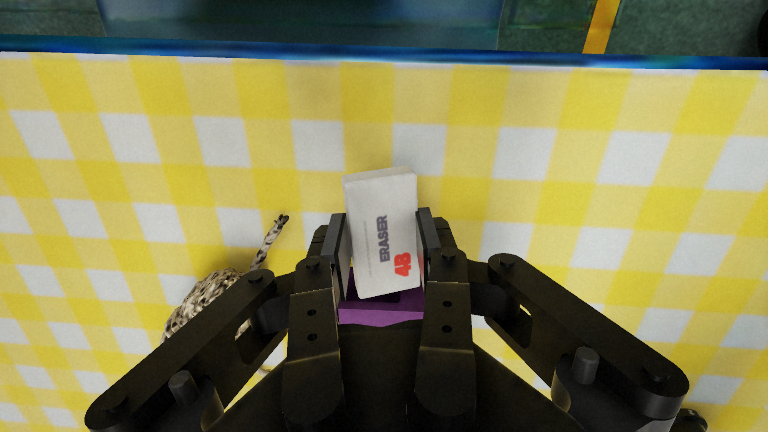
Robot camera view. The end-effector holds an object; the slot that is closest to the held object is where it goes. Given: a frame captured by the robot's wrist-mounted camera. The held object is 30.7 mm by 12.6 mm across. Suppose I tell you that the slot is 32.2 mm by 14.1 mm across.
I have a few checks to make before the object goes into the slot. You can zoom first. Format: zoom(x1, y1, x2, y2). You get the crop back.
zoom(320, 160, 550, 390)
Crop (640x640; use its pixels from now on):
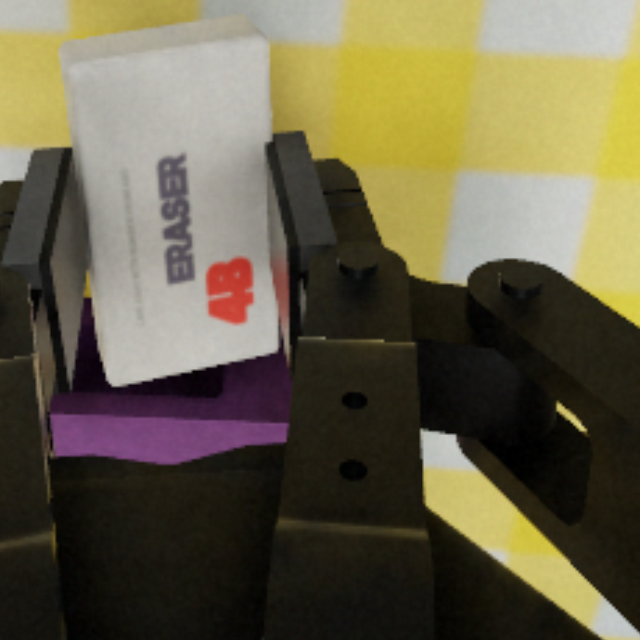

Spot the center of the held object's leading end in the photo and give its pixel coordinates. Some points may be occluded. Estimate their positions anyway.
(188, 351)

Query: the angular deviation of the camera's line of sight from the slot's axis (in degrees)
30°

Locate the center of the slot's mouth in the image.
(136, 359)

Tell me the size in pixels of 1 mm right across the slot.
5.5

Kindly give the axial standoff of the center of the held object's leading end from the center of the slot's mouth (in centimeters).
0.55 cm

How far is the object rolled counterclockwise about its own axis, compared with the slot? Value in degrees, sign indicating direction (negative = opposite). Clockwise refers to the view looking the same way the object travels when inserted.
19

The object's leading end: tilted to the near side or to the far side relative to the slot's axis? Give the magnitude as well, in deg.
near side, 22°

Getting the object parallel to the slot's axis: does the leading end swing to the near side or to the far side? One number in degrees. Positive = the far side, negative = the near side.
22

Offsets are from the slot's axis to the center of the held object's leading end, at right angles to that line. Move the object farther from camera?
Yes

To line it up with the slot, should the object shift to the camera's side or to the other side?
the other side

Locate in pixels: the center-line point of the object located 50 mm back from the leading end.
(166, 93)

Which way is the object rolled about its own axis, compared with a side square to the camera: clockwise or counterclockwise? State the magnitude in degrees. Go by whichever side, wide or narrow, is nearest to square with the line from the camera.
counterclockwise, 11°

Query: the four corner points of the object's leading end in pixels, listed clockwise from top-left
(97, 348), (259, 315), (281, 355), (110, 392)

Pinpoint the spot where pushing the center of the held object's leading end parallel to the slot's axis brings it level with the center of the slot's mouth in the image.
(189, 367)

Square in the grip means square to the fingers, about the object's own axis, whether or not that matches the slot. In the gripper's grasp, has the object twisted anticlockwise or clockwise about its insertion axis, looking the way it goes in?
Anticlockwise

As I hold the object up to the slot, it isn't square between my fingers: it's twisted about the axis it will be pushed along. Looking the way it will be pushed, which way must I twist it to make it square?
Clockwise

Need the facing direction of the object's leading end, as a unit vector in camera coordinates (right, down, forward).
[0.07, 0.89, 0.44]

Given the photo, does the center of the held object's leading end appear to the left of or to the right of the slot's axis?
right

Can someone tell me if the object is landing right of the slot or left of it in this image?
It's landing right of it.

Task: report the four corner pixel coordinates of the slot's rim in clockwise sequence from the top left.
(55, 323), (226, 329), (222, 398), (44, 391)

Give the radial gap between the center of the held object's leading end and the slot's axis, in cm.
0.99 cm
